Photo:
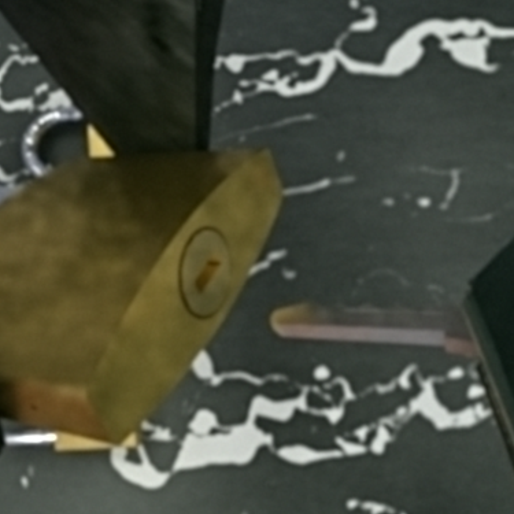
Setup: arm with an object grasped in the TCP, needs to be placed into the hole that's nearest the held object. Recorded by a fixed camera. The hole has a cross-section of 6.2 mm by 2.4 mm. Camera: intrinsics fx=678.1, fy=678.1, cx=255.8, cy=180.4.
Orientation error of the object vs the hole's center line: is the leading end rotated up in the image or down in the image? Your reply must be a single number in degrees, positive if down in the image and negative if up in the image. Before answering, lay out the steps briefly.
Leading end at [273, 320]
20 mm back along its center line: [443, 327]
If it were straight, that would be at [442, 336]
The difference has a component of 8.9 px up in the image
At about 9.76 px/mm, that's 8.9 / 9.76 = 0.9 mm
Its tail end leans asin(0.9 / 20) = 3° that way, so its leading end points down in the image
Answer: 3
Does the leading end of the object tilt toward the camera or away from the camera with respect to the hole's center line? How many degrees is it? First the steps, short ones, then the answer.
If it were straight, the object would be seen about 62° from end-on
It's seen about 63° from end-on
Its tail end leans 63 - 62 = 1° away from the camera, so its leading end points toward the camera
Answer: 1° toward
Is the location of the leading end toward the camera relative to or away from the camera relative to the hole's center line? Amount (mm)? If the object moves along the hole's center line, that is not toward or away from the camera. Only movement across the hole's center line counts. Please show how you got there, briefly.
Leading end at [273, 320], hole at [207, 272]
Gap along the axis ≈ 10.4 mm
Pushed straight in, it lands at [201, 313]
Its miss has a component of 3.2 px toward the camera
Scale that way ≈ 4.37 px/mm
Offset = 3.2 / 4.37 = 0.7 mm
Answer: 0.7 mm toward
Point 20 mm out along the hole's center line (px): [353, 280]
